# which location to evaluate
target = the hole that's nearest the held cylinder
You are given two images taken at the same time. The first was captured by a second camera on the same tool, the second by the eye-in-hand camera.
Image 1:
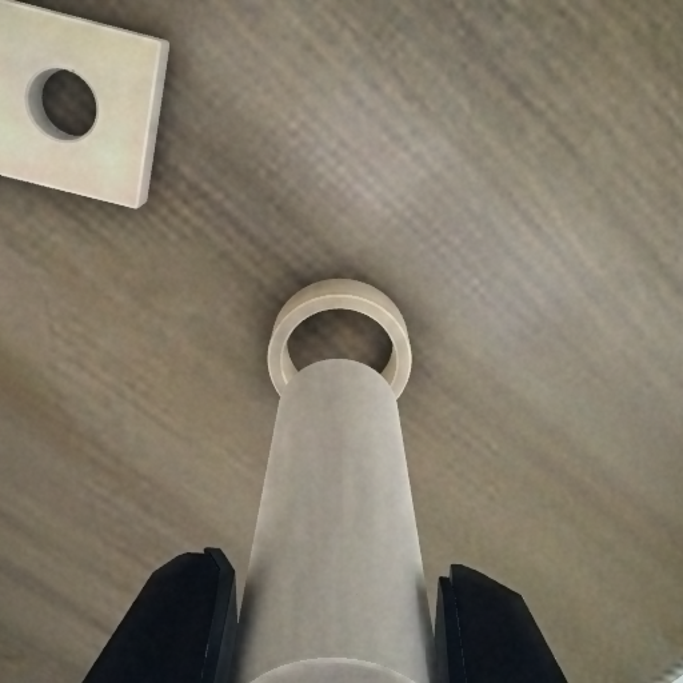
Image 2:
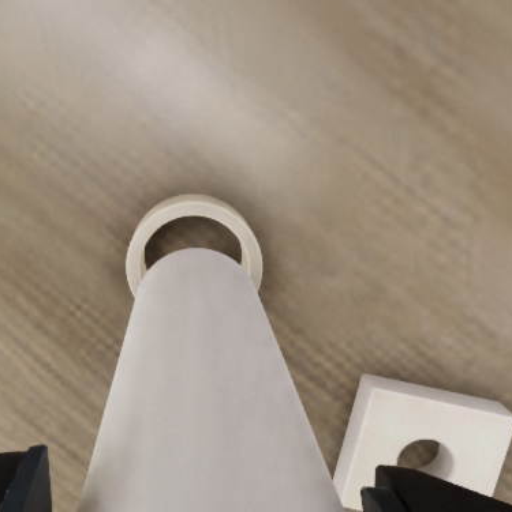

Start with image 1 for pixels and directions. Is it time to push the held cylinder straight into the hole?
Yes. It's lined up and straight, so slide it straight in.
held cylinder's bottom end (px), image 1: [337, 413]
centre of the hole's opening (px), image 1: [339, 363]
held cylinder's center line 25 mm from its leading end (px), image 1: [336, 468]
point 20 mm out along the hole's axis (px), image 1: [338, 395]
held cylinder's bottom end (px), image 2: [196, 306]
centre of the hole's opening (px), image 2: [193, 269]
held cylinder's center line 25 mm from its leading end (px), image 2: [200, 358]
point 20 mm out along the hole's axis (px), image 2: [195, 292]
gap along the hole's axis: 29.4 mm
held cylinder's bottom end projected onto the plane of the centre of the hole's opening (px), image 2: [193, 268]
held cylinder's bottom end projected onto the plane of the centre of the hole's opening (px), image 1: [339, 363]
